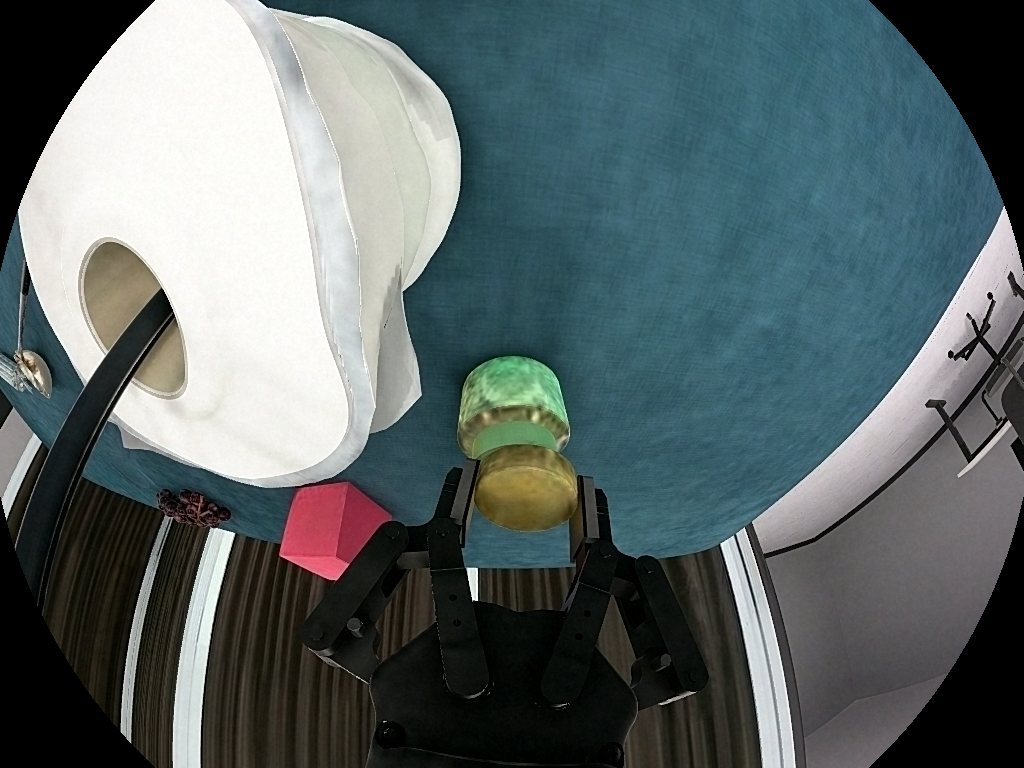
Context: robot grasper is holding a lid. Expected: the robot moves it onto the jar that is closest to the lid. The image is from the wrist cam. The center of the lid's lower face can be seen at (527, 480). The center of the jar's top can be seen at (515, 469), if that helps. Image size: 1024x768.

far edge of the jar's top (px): (517, 489)
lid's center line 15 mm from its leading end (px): (524, 504)
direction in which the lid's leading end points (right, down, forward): [0.10, -0.54, 0.83]
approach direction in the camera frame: [-0.04, -0.71, 0.70]
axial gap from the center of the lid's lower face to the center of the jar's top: 6.2 mm
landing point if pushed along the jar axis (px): (526, 469)
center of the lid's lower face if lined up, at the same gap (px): (516, 480)
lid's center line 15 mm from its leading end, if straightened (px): (529, 508)
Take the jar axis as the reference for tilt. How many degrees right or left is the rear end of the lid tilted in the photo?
7.3° left.
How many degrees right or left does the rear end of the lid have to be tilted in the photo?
7.3° right.
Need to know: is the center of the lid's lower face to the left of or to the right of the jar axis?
right
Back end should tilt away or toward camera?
away
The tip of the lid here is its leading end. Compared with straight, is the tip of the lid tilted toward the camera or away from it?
The tip is tilted 12.8° away from the camera.
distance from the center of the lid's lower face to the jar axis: 5.3 mm
